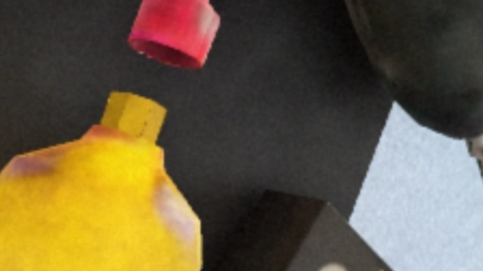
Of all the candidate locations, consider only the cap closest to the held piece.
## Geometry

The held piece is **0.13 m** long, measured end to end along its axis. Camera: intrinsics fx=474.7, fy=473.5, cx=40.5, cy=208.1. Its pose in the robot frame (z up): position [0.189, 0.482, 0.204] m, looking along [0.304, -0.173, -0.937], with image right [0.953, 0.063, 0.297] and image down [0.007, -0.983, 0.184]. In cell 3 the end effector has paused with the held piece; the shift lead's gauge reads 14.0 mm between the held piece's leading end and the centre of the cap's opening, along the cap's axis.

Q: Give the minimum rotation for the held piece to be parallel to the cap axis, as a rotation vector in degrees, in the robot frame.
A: [7, -2, 0]

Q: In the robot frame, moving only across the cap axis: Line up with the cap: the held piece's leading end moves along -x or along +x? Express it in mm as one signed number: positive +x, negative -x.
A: 2.1

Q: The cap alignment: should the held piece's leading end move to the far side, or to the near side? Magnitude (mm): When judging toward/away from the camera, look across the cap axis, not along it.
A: Hard to tell from this view: probably between 7.0 mm to the near side and 3.0 mm to the far side. A closer look or another angle would help.

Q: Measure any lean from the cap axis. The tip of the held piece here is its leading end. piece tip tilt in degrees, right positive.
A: -3.0

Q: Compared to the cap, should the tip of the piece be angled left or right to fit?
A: Right.

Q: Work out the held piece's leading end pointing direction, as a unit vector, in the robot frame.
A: [0.30, 0.95, -0.05]

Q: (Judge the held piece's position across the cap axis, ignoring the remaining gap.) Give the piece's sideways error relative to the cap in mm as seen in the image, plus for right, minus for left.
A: -1.6 mm
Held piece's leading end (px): (137, 103)
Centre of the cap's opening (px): (164, 53)
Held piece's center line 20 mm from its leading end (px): (111, 178)
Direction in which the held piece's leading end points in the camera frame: [0.33, -0.94, -0.03]
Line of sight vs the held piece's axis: 76.3°
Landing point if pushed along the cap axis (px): (159, 49)
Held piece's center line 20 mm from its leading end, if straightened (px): (107, 176)
